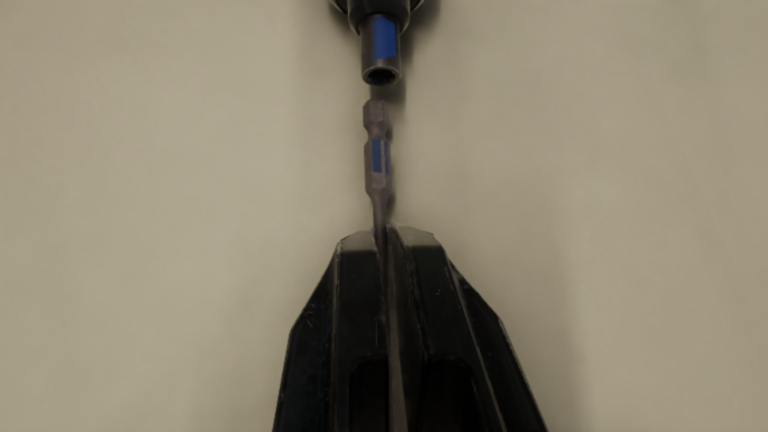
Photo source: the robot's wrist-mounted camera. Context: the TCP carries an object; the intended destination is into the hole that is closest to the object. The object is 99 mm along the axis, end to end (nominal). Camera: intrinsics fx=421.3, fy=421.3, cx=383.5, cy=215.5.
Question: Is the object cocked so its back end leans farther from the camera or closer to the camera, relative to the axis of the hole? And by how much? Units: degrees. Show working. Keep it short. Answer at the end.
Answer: If it were straight, the object would be seen about 63° from end-on
It's seen about 61° from end-on
Its back end leans 63 - 61 = 2° closer to the camera, so its leading end points farther from the camera
=> Closer, 2°
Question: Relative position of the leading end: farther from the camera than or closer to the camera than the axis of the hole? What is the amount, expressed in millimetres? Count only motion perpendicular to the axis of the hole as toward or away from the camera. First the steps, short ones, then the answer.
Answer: Leading end at [375, 103], hole at [381, 77]
Gap along the axis ≈ 3.0 mm
Pushed straight in, it lands at [375, 93]
Its miss has a component of 16.1 px farther from the camera
Scale that way ≈ 1.9 px/mm
Offset = 16.1 / 1.9 = 8.5 mm
=> Farther, 8.5 mm
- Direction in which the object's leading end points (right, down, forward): [-0.04, -0.97, 0.25]
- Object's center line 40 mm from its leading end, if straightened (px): [380, 247]
